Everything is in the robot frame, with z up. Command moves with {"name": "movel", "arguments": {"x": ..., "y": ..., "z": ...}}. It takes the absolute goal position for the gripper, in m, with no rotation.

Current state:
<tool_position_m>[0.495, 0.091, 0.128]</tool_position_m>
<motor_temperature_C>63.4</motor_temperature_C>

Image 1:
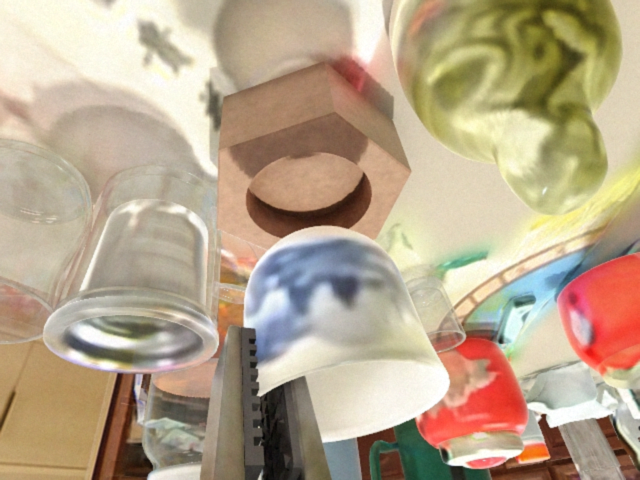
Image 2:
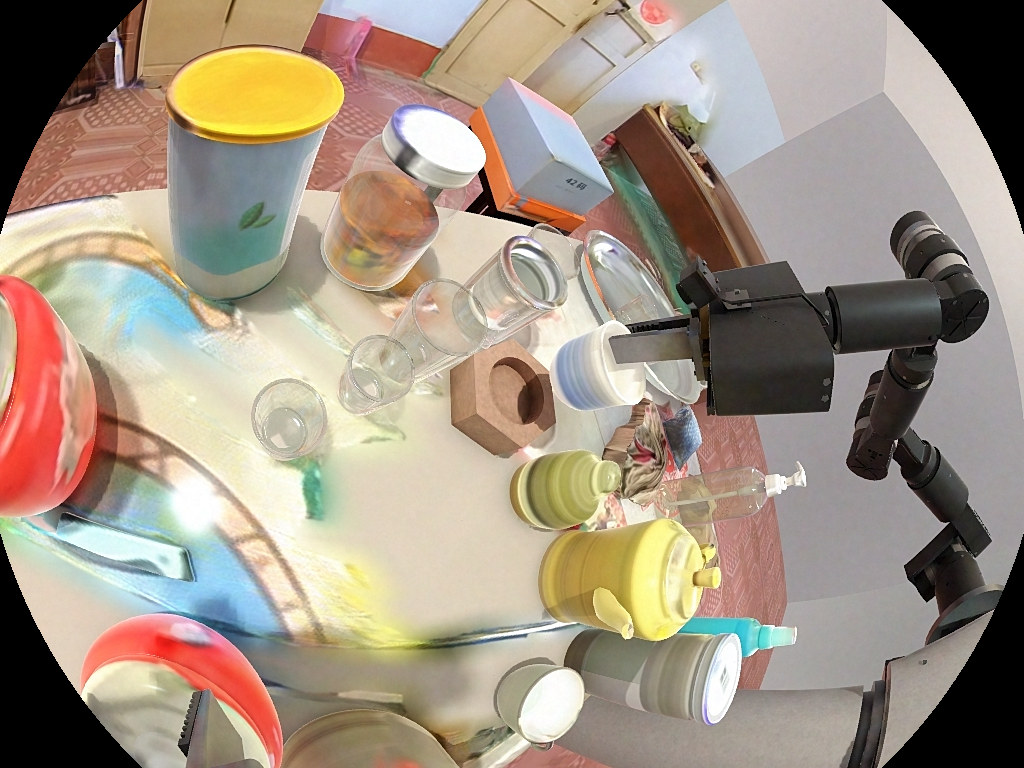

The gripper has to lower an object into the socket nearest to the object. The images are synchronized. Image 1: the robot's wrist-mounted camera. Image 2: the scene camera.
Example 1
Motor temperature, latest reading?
63.4 C
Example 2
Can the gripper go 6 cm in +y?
{"name": "movel", "arguments": {"x": 0.495, "y": 0.151, "z": 0.128}}
